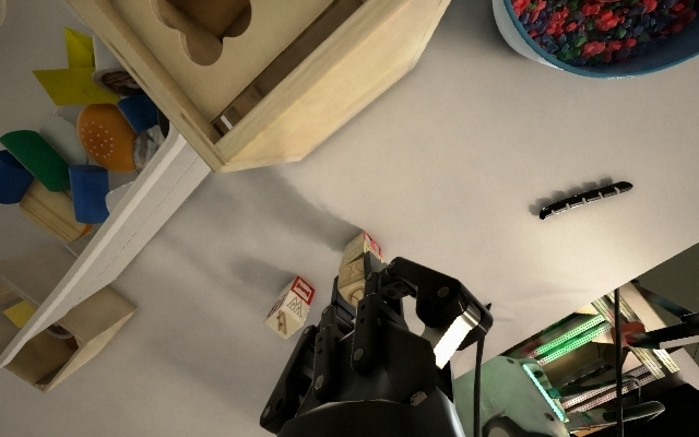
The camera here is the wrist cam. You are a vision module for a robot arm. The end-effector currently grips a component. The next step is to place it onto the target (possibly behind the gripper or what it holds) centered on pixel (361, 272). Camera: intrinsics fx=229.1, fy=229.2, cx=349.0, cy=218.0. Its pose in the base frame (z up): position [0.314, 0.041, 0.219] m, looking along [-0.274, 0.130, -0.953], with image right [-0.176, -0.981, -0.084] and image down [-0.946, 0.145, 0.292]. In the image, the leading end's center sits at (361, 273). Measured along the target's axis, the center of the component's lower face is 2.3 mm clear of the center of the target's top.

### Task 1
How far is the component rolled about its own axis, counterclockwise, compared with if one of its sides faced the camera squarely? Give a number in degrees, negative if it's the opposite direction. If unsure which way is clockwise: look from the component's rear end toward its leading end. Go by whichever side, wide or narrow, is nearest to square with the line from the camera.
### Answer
23.3
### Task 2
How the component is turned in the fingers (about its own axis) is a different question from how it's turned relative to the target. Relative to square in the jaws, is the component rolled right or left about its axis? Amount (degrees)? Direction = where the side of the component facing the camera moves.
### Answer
Right, 15.8 deg
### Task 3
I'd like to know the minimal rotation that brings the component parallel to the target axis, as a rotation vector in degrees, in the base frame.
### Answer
[-4, 4, 0]
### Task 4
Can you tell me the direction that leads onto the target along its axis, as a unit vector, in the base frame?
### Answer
[0.00, 0.00, -1.00]
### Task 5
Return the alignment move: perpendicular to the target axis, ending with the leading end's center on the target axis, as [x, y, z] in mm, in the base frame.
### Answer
[-0.3, 0.3, 0.0]
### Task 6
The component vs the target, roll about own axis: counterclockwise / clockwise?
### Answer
Clockwise
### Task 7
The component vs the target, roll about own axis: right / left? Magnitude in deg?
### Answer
Right, 14.2 deg
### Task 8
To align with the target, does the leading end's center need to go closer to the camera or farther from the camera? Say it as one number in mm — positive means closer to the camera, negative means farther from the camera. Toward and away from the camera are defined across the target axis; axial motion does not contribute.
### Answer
-0.4
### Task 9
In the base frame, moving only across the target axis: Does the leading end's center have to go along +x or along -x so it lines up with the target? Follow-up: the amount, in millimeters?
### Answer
-x, 0.3 mm
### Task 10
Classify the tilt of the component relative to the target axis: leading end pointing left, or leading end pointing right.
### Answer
Left
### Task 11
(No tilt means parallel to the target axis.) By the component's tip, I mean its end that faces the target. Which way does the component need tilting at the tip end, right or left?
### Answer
Right
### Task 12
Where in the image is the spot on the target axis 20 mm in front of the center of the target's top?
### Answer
(360, 285)
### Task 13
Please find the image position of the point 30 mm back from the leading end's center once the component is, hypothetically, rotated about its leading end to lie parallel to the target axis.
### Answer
(360, 293)
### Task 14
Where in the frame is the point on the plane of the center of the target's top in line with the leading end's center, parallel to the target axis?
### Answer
(361, 272)
